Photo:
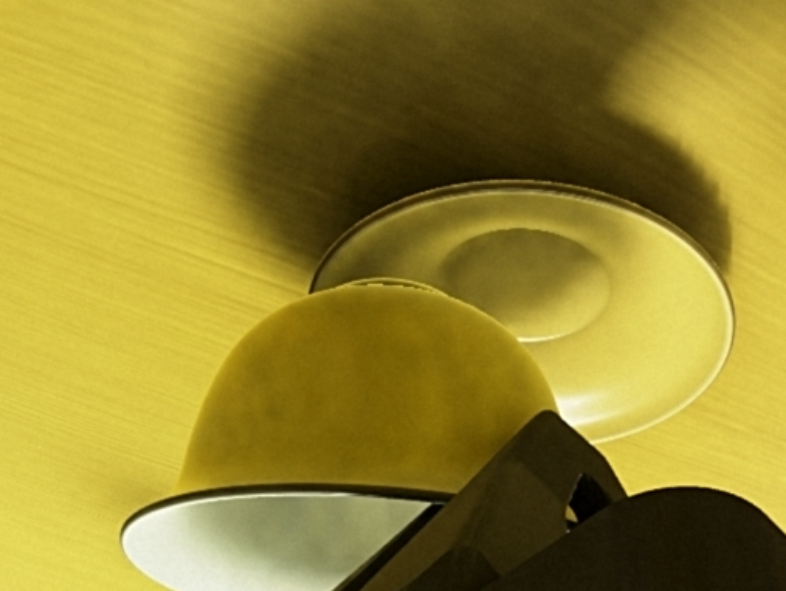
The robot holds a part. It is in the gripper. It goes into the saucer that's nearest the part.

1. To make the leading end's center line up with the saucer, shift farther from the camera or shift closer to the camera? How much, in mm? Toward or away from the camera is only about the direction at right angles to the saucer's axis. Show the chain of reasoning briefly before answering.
Leading end at (389, 324), saucer at (519, 346)
Gap along the axis ≈ 4.1 mm
Pushed straight in, it lands at (392, 309)
Its miss has a component of 22.4 px closer to the camera
Scale that way ≈ 2.77 px/mm
Offset = 22.4 / 2.77 = 8.1 mm
So: 8.1 mm farther

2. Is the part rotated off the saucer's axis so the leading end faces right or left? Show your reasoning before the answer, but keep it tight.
Leading end at (389, 324)
30 mm back along its center line: (382, 454)
If it were straight, that would be at (367, 449)
The difference has a component of 14.0 px right
At about 5.21 px/mm, that's 14.0 / 5.21 = 2.7 mm
Its tail end leans asin(2.7 / 30) = 5° that way, so its leading end points left
So: left

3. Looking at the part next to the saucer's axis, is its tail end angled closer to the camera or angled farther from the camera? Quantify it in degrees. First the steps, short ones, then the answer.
If it were straight, the part would be seen about 53° from end-on
It's seen about 56° from end-on
Its tail end leans 56 - 53 = 3° farther from the camera, so its leading end points closer to the camera
So: 3° farther

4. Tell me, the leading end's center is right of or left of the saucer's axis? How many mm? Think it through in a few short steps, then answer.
Leading end at (389, 324), saucer at (519, 346)
Gap along the axis ≈ 4.1 mm
Pushed straight in, it lands at (392, 309)
Its miss has a component of 131.2 px left
Scale that way ≈ 4.59 px/mm
Offset = 131.2 / 4.59 = 28.6 mm
So: 28.6 mm left
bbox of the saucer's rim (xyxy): [314, 195, 724, 447]
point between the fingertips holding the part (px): (546, 455)
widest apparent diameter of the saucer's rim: 410 px
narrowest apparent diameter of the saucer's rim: 250 px
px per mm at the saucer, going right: 4.5
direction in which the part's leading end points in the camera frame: [0.01, -0.83, 0.55]
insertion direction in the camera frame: [0.09, -0.79, 0.60]
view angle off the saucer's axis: 54°
